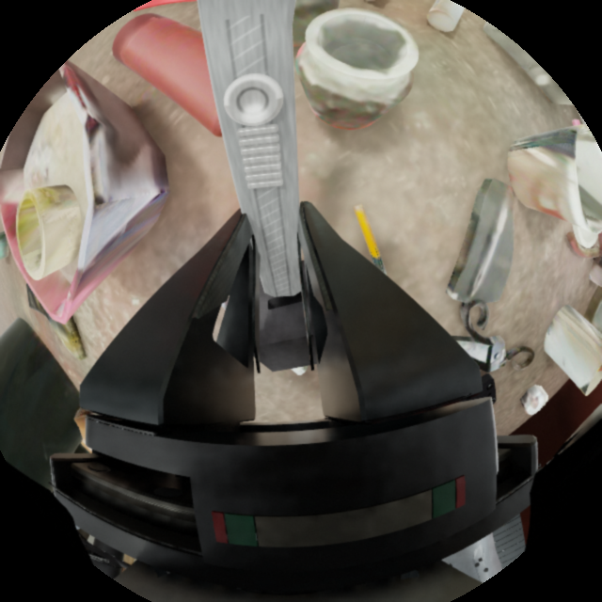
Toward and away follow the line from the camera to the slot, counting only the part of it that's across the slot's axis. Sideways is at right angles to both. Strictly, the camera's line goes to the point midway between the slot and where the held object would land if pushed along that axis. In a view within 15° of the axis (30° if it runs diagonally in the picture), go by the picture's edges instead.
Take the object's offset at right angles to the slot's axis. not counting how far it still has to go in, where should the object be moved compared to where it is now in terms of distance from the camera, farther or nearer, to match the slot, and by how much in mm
nearer, 2.8 mm
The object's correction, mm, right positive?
-1.4 mm
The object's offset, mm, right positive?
1.4 mm
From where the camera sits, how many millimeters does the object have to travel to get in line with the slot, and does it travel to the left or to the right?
1.4 mm, to the left
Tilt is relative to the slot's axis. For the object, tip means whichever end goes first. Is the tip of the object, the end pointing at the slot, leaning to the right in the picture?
No
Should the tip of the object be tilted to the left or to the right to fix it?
The tip should be tilted to the right.
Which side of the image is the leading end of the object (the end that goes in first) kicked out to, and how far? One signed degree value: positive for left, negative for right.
11°
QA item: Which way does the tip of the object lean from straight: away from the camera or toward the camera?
The tip leans 13° away from the camera.
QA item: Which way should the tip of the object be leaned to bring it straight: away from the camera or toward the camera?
The tip should be leaned 13° toward the camera.
